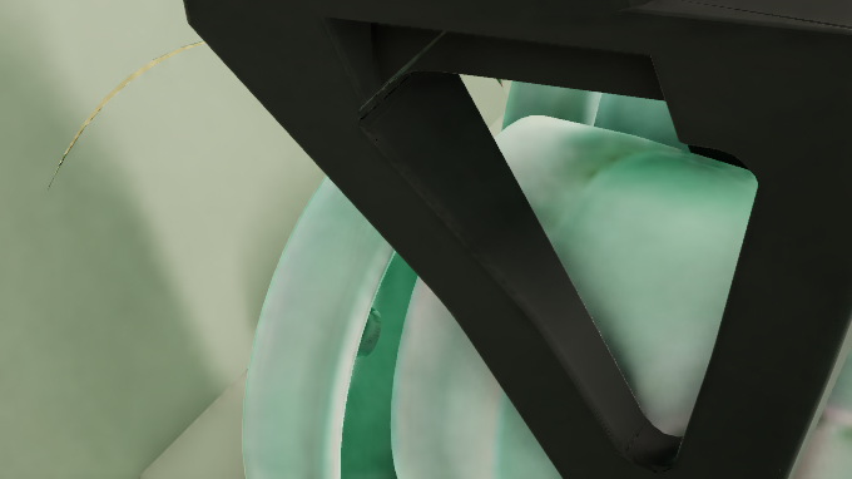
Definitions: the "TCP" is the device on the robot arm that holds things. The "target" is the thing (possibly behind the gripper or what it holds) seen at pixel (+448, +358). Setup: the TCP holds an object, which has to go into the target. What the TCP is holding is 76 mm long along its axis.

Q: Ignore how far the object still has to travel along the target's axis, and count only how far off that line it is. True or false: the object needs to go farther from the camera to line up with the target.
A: False
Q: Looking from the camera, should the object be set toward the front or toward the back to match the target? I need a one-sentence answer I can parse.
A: It should be set toward the front.
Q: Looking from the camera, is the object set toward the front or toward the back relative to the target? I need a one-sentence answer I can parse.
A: It is set toward the back.
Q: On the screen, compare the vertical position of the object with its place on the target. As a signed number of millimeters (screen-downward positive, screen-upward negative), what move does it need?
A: +6.1 mm
